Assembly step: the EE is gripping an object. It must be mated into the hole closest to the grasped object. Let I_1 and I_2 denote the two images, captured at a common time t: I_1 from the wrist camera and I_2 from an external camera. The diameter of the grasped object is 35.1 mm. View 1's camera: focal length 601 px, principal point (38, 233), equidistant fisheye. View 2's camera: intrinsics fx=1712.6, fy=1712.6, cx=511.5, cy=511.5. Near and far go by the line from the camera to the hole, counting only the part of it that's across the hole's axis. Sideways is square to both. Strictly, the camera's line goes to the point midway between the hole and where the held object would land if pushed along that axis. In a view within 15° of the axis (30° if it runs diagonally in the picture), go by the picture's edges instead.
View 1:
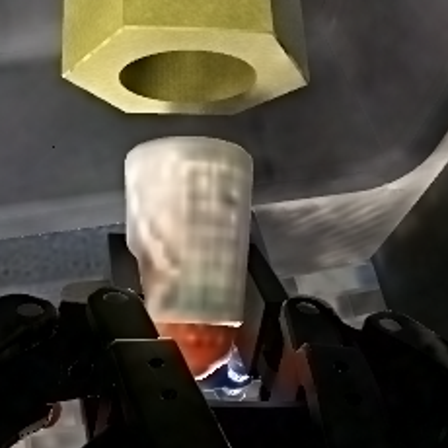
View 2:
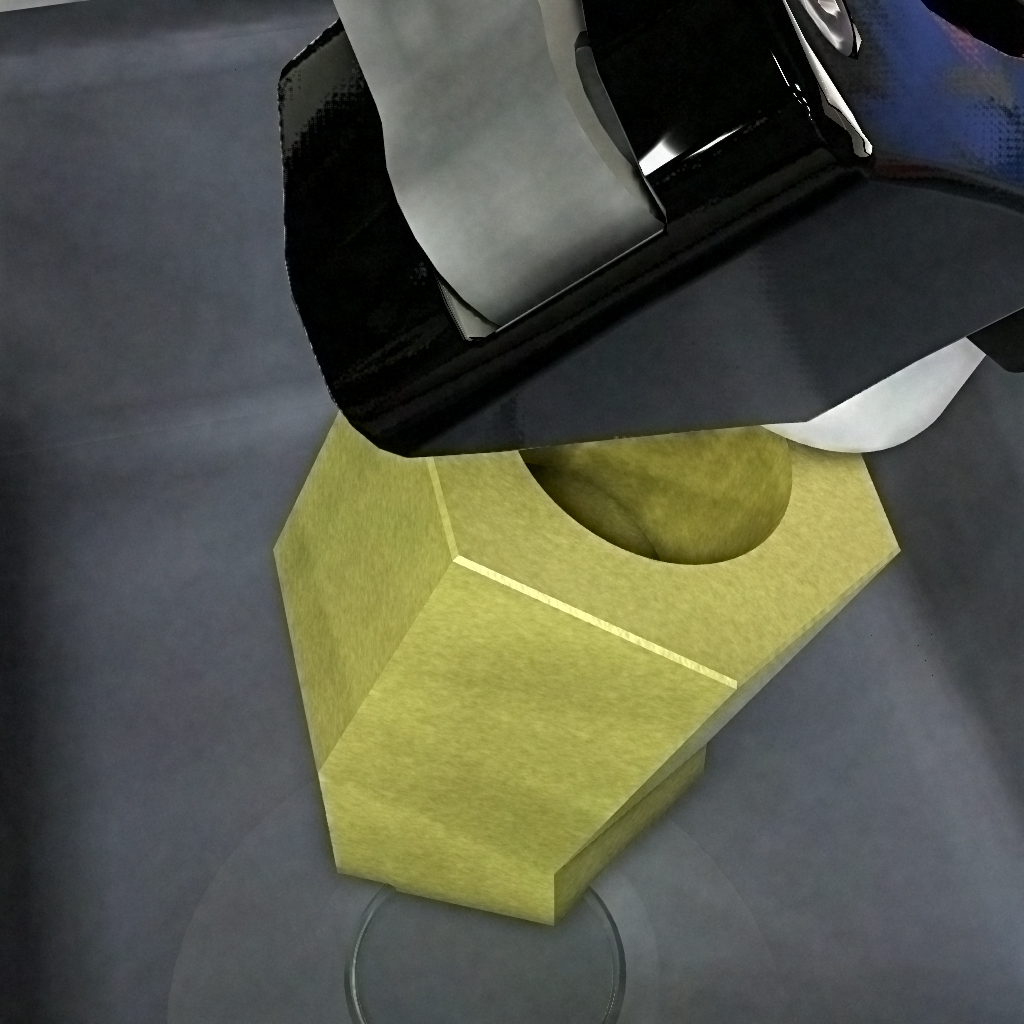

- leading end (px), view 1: (189, 154)
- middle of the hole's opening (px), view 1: (188, 79)
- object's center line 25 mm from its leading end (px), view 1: (187, 245)
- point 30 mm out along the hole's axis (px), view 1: (189, 190)
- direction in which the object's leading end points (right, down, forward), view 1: [0.07, -0.98, 0.17]
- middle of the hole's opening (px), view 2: (651, 429)
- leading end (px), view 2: (801, 331)
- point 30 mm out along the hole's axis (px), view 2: (773, 262)
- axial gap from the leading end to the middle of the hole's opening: 17.9 mm
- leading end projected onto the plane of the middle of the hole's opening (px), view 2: (728, 424)
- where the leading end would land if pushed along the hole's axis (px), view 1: (188, 93)
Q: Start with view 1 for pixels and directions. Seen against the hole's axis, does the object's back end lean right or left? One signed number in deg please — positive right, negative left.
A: -1
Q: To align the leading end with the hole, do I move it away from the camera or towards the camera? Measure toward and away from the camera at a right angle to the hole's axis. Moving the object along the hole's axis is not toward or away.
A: towards
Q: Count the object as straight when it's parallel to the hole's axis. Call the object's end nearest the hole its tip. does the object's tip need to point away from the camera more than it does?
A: no
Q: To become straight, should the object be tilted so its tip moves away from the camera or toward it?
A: It should be tilted so its tip moves toward the camera.
